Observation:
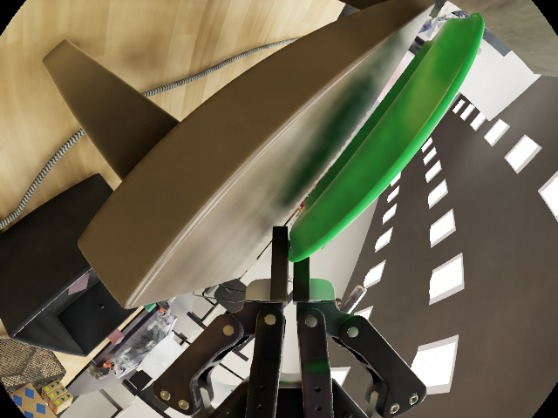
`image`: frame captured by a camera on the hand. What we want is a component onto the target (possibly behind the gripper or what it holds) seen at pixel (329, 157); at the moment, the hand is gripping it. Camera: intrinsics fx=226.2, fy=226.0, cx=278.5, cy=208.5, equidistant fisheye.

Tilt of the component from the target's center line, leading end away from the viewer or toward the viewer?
toward

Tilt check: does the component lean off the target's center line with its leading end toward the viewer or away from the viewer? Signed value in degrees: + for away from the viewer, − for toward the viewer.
-2

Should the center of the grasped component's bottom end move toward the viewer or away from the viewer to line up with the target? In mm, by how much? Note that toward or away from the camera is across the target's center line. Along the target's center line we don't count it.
Unclear from this view: probably between 1.0 mm toward and 22.0 mm away. A closer look or another angle would help.

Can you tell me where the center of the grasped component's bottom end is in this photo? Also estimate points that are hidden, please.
(365, 122)

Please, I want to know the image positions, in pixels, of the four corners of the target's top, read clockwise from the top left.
(436, 2), (349, 141), (241, 277), (128, 316)

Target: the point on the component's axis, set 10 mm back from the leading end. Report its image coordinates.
(379, 132)

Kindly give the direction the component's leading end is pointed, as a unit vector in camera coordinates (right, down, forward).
[-0.78, -0.62, 0.07]

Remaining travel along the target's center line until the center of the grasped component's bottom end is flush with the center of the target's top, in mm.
6.2 mm

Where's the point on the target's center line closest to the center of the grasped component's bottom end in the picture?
(337, 162)

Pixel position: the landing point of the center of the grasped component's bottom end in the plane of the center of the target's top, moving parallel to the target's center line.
(357, 115)

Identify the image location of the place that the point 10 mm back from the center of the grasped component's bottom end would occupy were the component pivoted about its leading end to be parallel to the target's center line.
(379, 132)
